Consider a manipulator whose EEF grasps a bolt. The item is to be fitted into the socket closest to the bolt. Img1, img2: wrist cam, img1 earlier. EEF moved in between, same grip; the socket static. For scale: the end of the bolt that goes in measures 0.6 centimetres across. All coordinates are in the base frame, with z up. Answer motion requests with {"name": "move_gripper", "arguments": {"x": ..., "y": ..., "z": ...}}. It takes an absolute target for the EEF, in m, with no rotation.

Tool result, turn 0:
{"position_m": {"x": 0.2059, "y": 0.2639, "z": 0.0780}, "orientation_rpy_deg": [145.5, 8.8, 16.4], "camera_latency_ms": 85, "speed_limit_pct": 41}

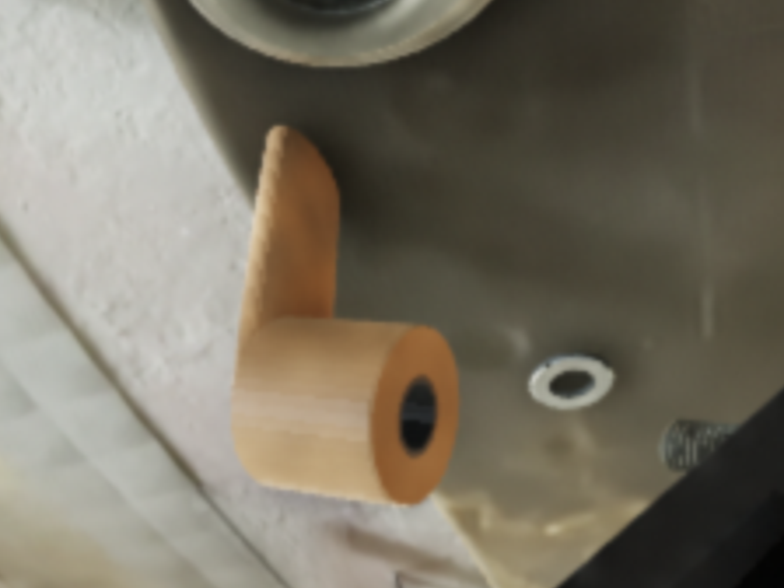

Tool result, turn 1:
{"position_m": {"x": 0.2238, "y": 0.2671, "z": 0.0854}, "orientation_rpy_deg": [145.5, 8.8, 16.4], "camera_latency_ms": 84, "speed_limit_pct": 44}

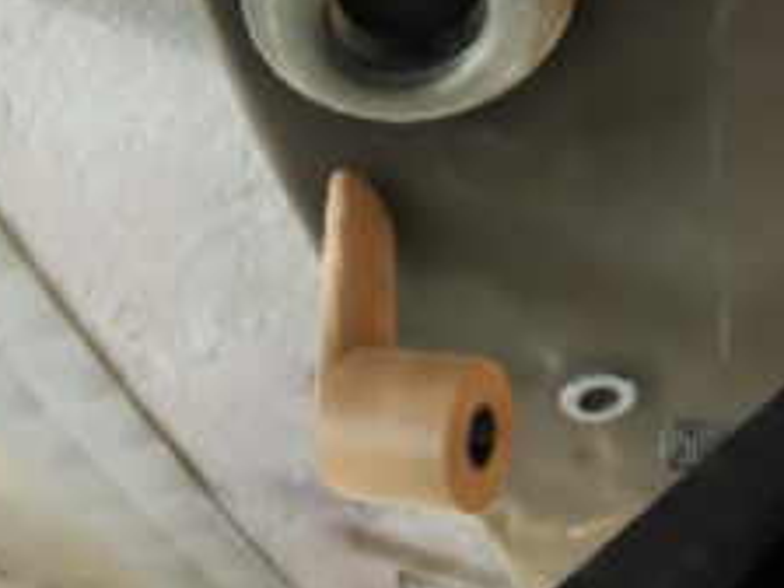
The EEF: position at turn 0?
{"x": 0.2059, "y": 0.2639, "z": 0.0780}
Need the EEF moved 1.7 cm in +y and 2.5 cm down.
{"name": "move_gripper", "arguments": {"x": 0.2238, "y": 0.2841, "z": 0.0604}}
